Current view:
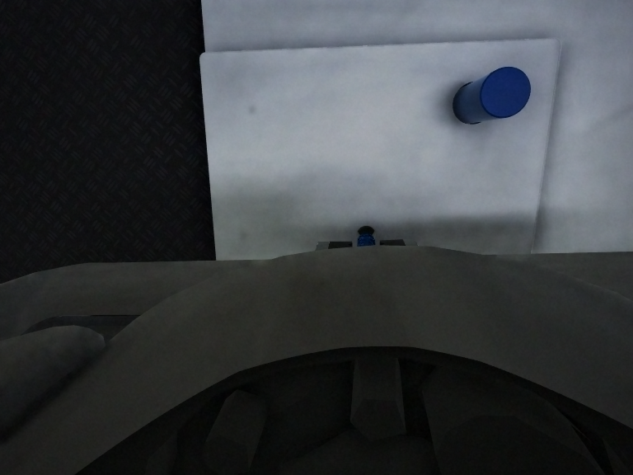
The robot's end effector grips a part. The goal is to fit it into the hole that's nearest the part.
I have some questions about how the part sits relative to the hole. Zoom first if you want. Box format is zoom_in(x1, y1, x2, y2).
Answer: zoom_in(330, 200, 430, 300)
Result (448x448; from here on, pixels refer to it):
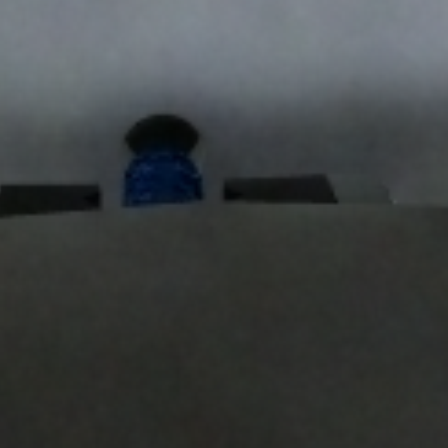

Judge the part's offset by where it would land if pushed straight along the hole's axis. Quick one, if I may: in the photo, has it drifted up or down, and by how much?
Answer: Down, 2 mm

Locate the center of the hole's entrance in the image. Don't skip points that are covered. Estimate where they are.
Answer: (162, 156)

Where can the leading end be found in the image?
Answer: (162, 182)

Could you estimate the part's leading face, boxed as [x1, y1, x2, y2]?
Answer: [123, 146, 202, 217]

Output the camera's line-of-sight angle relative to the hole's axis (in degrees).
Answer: 14.4°

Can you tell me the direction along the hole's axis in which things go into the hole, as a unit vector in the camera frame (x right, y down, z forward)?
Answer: [0.12, -0.25, 0.96]

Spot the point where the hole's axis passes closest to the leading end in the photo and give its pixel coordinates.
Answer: (163, 165)

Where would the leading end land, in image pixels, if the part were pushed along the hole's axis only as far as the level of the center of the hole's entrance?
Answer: (162, 173)
